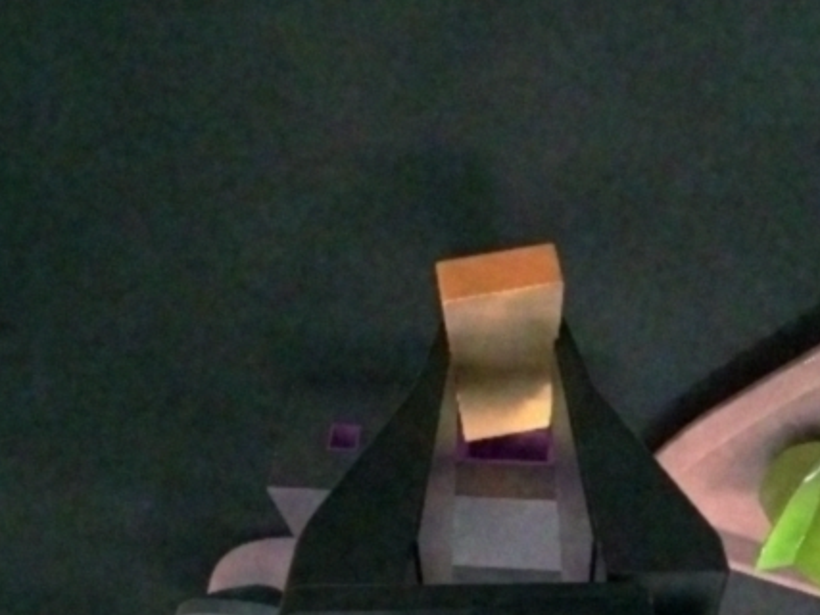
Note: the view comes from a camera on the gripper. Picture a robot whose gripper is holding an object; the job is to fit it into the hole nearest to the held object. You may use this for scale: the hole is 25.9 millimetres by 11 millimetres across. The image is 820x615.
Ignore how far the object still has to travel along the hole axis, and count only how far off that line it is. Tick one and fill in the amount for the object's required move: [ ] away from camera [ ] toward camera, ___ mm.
Away from camera, 3.0 mm
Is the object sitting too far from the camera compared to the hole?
No
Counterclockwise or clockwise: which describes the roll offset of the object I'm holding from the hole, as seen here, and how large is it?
Counterclockwise, 14.4°.
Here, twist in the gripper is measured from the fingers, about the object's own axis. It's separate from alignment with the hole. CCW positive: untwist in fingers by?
-9.9°
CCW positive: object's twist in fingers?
+9.9°
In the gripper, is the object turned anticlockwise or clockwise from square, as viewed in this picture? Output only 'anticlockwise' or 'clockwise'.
anticlockwise
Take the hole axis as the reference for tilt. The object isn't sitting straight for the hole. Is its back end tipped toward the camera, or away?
Toward
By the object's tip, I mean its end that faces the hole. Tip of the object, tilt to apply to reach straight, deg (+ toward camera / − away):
10.8°
